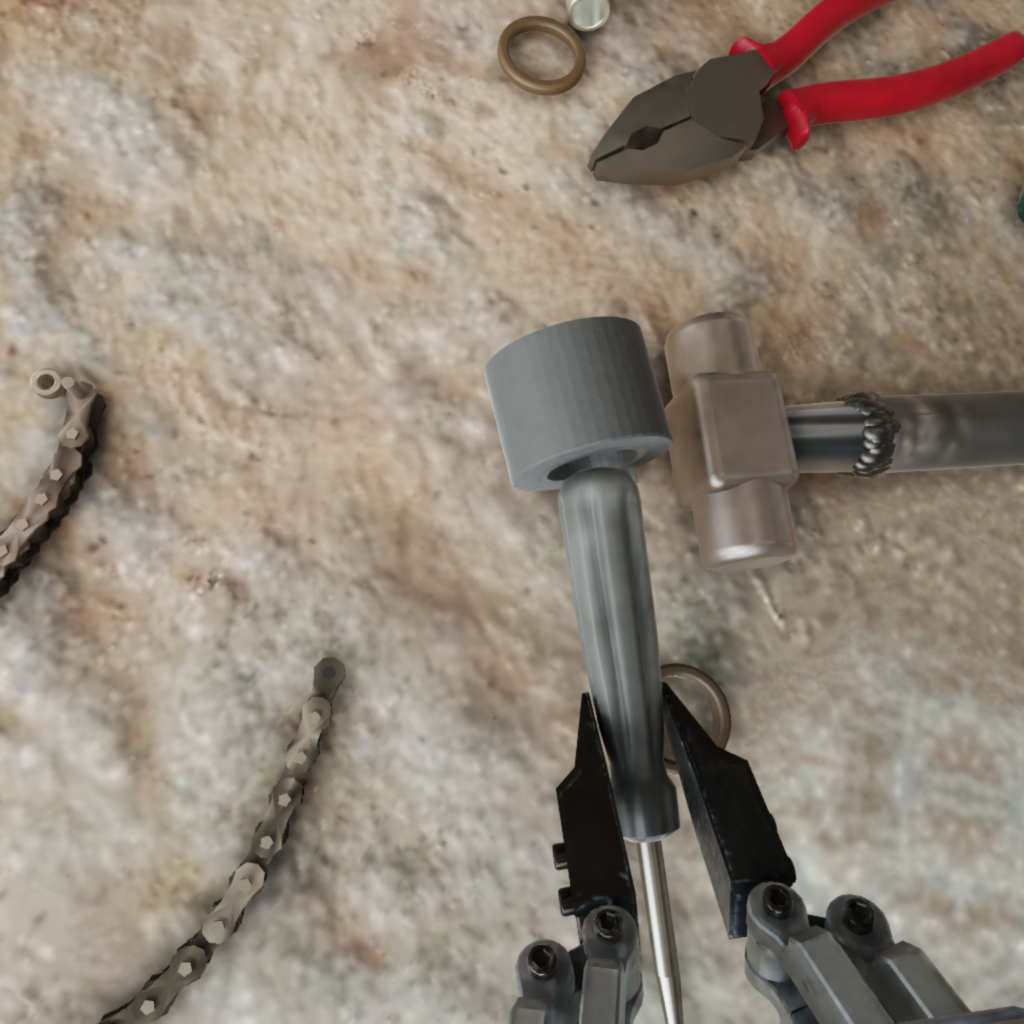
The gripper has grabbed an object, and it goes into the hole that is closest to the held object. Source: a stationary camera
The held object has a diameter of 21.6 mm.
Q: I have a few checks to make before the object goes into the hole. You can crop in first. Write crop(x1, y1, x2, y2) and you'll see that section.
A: crop(460, 340, 870, 750)
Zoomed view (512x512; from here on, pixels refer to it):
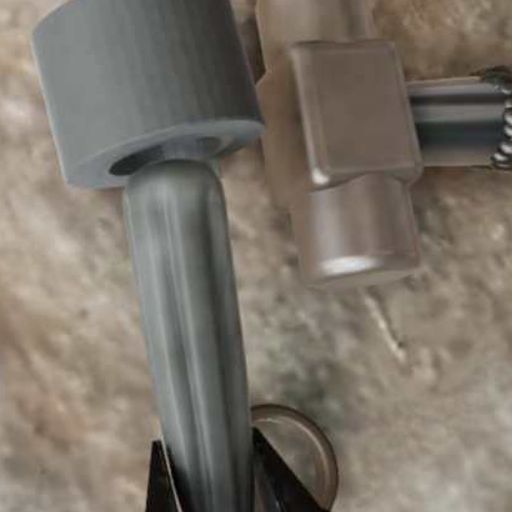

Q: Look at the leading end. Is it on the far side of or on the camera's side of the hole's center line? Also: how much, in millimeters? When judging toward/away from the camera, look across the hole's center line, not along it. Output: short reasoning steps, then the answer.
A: Leading end at (167, 164), hole at (165, 156)
Gap along the axis ≈ 2.7 mm
Pushed straight in, it lands at (164, 152)
Its miss has a component of 4.7 px towards the camera
Scale that way ≈ 1.01 px/mm
Offset = 4.7 / 1.01 = 4.7 mm
Final answer: camera's side, 4.7 mm

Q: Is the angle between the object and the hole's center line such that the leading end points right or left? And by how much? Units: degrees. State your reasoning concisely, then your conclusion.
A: Leading end at (167, 164)
50 mm back along its center line: (202, 402)
If it were straight, that would be at (230, 397)
The difference has a component of 27.9 px left
At about 4.96 px/mm, that's 27.9 / 4.96 = 5.6 mm
Its back end leans asin(5.6 / 50) = 6° that way, so its leading end points right
Final answer: right, 6 degrees
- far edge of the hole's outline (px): (168, 168)
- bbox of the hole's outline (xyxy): [108, 136, 222, 175]
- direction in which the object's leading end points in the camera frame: [-0.12, -0.98, 0.18]
